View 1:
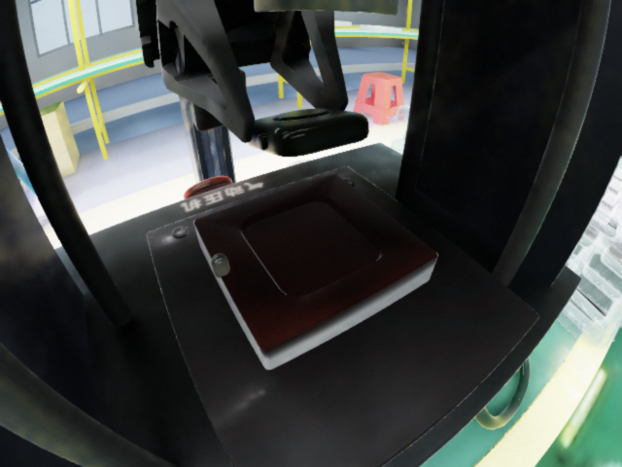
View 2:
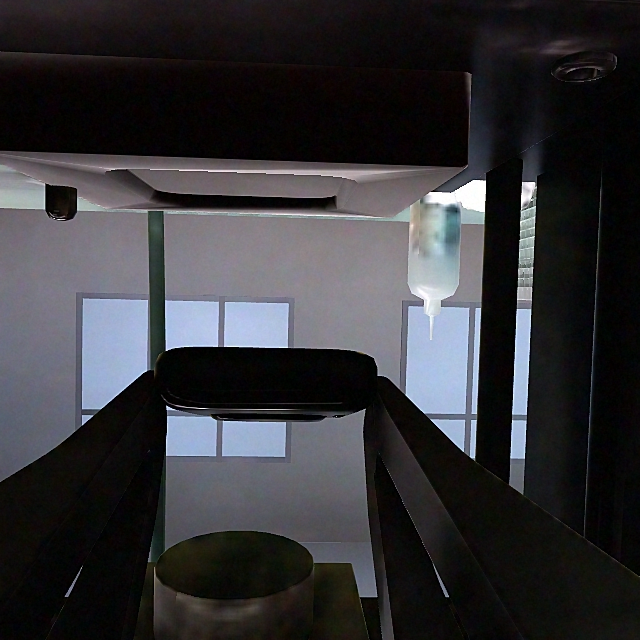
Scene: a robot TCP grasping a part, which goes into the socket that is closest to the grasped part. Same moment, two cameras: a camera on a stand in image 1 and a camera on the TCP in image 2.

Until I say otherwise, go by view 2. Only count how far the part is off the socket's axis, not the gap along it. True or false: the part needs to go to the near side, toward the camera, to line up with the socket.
False
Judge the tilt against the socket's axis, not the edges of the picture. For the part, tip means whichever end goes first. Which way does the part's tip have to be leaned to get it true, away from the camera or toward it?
Toward
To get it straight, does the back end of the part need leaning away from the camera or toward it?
Away from the camera
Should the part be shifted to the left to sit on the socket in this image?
Yes
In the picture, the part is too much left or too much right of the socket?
Too much right
